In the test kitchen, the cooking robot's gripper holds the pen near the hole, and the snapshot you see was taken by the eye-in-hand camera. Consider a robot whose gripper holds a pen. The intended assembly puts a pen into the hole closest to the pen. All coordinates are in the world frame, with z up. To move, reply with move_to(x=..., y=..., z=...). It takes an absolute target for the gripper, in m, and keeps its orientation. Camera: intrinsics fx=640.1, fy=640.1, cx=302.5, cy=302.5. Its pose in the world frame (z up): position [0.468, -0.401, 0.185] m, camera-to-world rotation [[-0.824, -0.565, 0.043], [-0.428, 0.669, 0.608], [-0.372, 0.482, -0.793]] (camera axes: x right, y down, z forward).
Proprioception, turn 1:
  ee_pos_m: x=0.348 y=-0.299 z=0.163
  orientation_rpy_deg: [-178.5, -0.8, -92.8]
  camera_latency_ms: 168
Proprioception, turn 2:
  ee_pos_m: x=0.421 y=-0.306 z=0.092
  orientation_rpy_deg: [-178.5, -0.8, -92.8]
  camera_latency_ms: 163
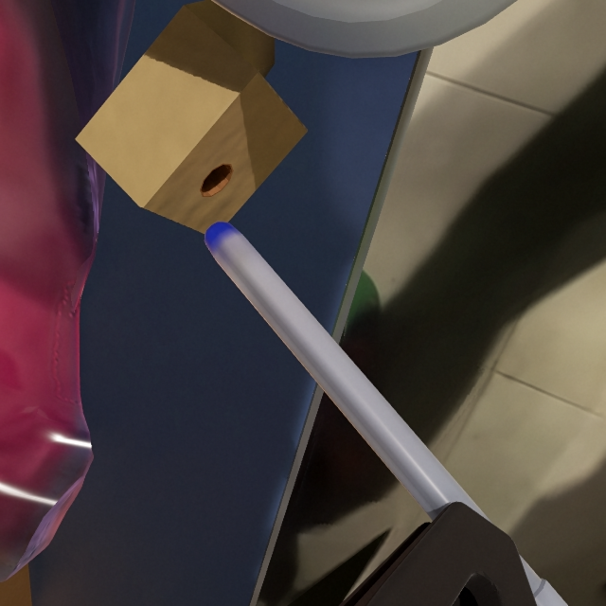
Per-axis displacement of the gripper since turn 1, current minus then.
x=0.073 y=-0.007 z=-0.071
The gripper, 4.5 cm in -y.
move_to(x=0.421, y=-0.351, z=0.092)
